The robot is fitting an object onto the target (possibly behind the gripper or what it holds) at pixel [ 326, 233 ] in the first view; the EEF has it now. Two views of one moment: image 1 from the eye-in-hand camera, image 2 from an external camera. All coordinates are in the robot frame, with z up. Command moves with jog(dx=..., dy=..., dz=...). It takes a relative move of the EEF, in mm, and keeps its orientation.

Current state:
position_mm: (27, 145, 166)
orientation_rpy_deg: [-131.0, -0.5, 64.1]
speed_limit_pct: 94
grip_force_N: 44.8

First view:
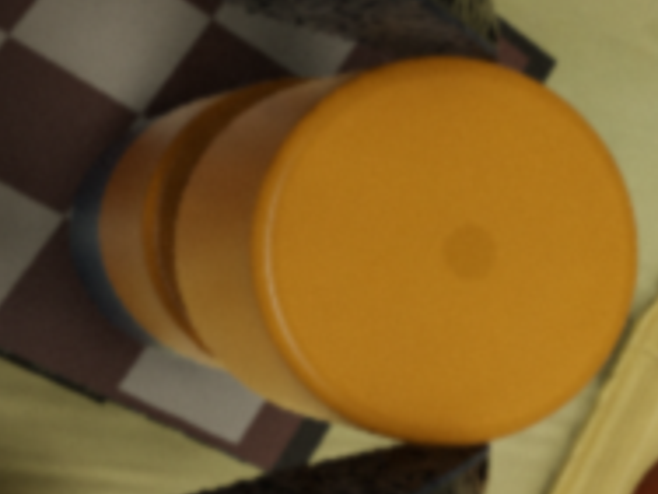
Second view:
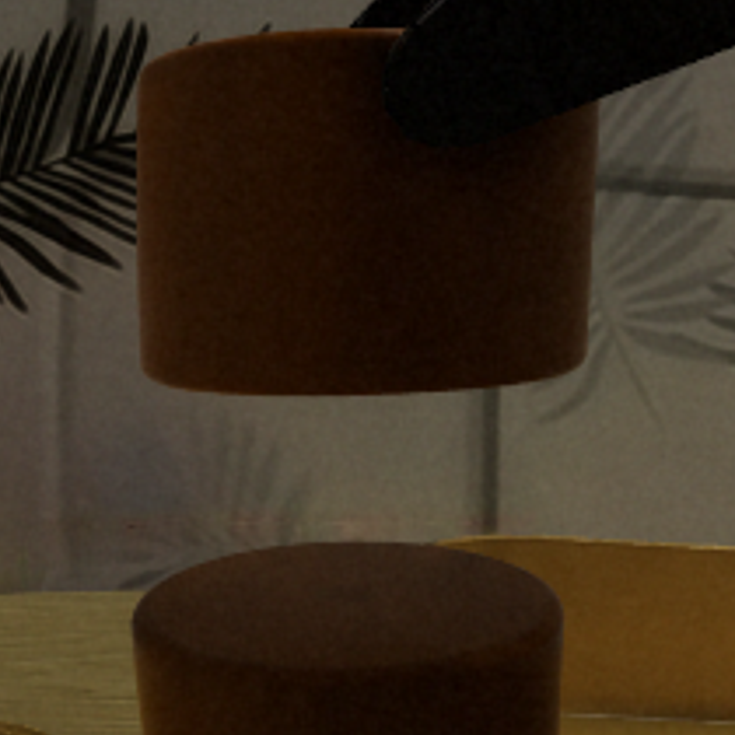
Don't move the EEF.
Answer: jog(dx=0, dy=0, dz=0)
